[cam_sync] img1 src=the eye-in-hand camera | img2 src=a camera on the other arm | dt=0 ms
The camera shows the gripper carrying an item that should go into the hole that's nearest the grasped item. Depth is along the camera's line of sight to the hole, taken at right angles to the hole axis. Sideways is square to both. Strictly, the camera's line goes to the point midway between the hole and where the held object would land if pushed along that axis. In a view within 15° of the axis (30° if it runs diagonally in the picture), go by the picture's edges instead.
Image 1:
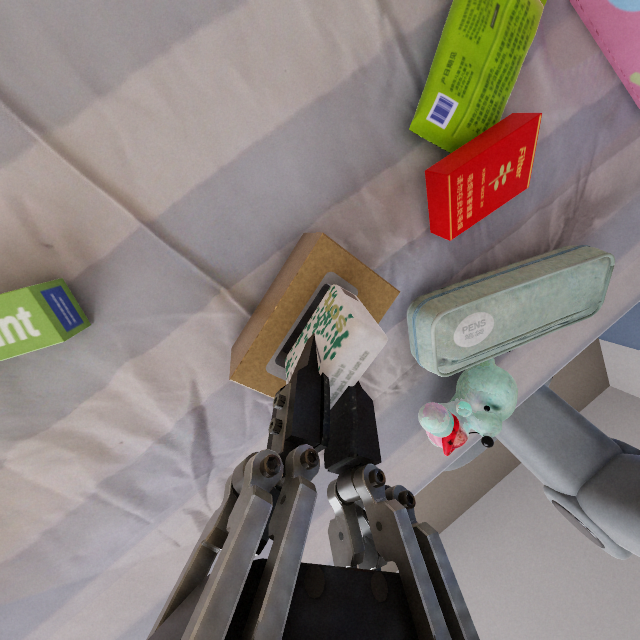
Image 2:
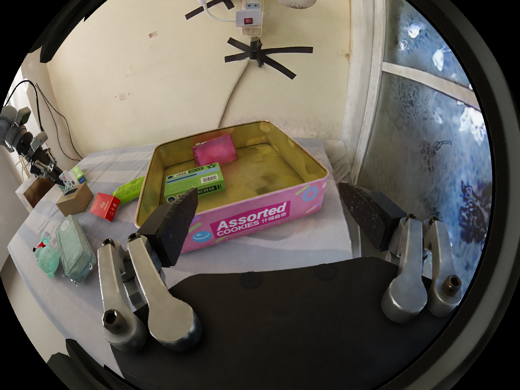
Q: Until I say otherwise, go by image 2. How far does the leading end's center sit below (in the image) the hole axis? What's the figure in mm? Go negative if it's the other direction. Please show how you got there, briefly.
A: Leading end at (70, 189), hole at (70, 191)
Gap along the axis ≈ 8.1 mm
Pushed straight in, it lands at (71, 191)
Its miss has a component of 1.0 px toward the top of the picture
Scale that way ≈ 0.33 px/mm
Offset = 1.0 / 0.33 = 3.0 mm
=> -3.0

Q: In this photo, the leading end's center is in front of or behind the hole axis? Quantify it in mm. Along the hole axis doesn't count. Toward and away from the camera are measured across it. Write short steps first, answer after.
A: Image 2: leading end at (70, 189), hole at (70, 191)
Image 1: leading end at (319, 328), hole at (312, 330)
Let g be the gap along the axis, d the offset away from image 2's camera, and s the offset downward in image 2
s ≈ -2.9 mm
In image 2 it looks 6.8 mm out along the axis: 0.96 g + 0.29 d = 6.8
In image 1 it looks 4.0 mm across the axis (right is positive): -0.97 d - 0.26 s = 4.0
Solving: g = 8.1 mm, d = -3.3 mm
=> 3.3 mm in front

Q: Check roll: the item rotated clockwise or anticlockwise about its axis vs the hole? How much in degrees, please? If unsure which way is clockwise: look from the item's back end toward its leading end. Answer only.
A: 5° anticlockwise

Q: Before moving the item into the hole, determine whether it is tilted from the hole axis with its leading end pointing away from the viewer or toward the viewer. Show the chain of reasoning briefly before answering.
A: If it were straight, the item would be seen about 74° from end-on
It's seen about 83° from end-on
Its back end leans 83 - 74 = 9° away from the viewer, so its leading end points toward the viewer
=> Toward

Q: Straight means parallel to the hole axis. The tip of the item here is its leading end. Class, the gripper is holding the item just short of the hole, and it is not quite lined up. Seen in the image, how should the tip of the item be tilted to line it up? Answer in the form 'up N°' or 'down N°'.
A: down 6°

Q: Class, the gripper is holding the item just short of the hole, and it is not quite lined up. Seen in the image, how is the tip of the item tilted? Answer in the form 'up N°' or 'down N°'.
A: up 6°
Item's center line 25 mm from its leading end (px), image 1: (326, 351)
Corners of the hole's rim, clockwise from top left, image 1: (325, 281), (351, 298), (299, 375), (272, 362)
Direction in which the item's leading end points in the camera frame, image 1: [-0.15, -0.44, 0.89]
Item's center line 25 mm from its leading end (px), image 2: (64, 182)
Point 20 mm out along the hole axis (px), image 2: (67, 186)
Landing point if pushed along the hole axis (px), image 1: (315, 324)
